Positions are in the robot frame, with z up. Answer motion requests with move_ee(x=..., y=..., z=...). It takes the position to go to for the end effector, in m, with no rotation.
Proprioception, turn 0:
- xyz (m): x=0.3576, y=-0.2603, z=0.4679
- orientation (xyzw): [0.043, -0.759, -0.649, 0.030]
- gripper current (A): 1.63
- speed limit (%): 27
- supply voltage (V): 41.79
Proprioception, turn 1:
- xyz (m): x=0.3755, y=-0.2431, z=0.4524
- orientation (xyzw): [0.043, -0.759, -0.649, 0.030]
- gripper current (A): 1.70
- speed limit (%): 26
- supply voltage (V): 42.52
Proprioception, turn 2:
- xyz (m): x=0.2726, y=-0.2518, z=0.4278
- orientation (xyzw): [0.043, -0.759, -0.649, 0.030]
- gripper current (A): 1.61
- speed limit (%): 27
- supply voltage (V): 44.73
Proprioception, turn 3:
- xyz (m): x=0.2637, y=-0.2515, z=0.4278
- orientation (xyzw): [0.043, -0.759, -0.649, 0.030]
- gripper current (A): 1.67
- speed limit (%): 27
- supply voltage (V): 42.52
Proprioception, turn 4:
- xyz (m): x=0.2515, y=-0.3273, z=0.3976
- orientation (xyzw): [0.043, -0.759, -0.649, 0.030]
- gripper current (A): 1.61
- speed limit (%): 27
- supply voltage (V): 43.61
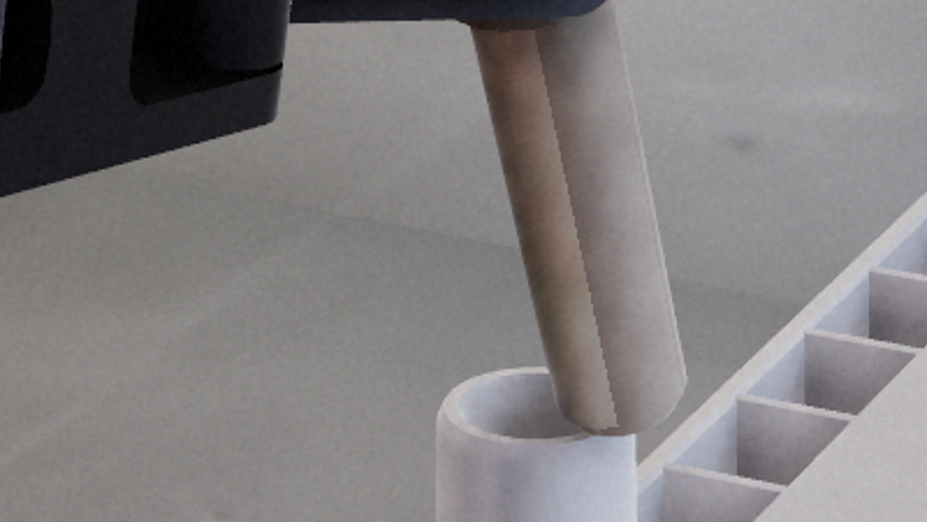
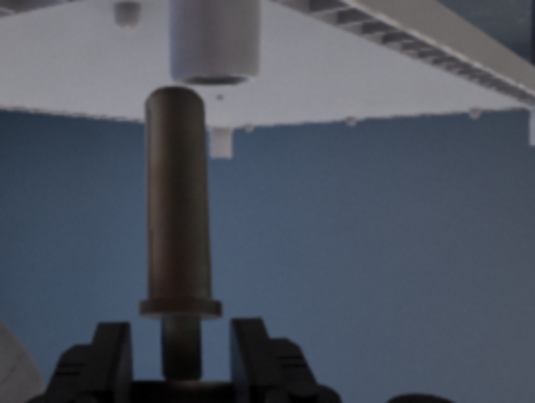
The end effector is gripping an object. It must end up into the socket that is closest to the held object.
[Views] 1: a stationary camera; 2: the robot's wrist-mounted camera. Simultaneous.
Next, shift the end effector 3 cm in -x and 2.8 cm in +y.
move_ee(x=0.2215, y=-0.2993, z=0.3976)

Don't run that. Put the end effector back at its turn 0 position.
move_ee(x=0.3576, y=-0.2603, z=0.4679)
